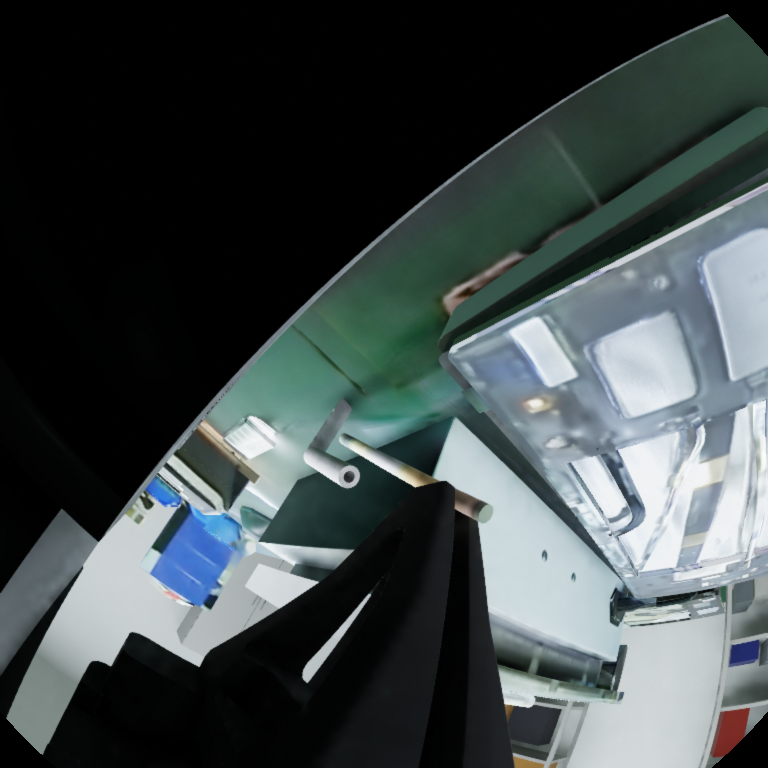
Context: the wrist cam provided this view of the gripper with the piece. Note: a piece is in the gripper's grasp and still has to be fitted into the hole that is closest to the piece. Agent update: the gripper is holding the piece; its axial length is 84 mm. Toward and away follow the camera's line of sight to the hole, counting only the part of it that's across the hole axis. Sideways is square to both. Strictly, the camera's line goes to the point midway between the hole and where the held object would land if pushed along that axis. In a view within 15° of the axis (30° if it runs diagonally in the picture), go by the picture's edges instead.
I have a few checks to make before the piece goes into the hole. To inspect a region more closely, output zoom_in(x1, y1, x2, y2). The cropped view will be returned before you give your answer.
zoom_in(270, 350, 410, 490)
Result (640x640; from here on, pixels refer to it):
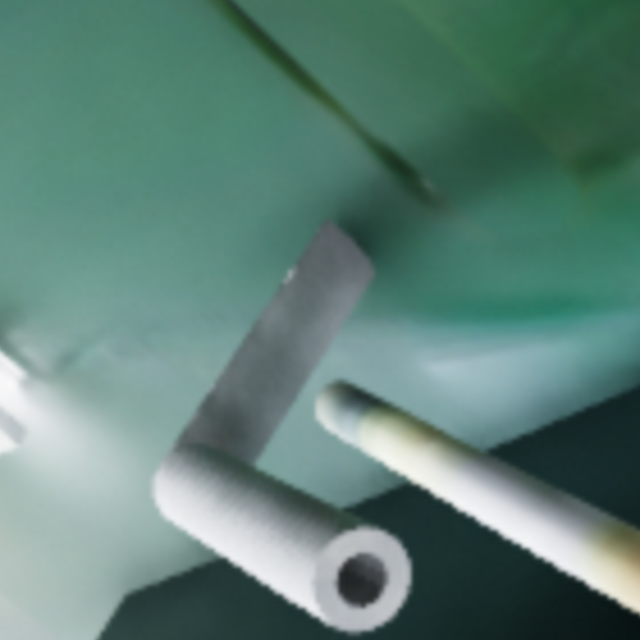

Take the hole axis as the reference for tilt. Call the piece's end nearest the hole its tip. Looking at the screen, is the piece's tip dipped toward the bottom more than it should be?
No

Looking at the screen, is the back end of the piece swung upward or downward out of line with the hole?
downward

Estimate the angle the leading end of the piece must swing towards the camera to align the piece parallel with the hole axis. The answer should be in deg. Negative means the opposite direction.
1

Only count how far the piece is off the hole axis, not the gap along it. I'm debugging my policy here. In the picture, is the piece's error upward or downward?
Upward

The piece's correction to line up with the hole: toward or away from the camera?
Away

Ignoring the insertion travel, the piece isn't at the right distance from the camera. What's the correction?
Move it farther from the camera.

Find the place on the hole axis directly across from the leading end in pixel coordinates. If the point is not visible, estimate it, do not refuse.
(377, 588)

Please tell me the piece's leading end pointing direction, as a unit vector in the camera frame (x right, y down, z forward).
[-0.48, -0.07, 0.88]

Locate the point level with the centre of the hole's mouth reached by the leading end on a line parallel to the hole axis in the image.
(323, 400)

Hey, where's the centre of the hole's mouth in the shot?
(362, 580)

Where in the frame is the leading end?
(338, 405)

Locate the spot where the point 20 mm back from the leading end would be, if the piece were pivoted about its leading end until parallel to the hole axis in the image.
(441, 441)
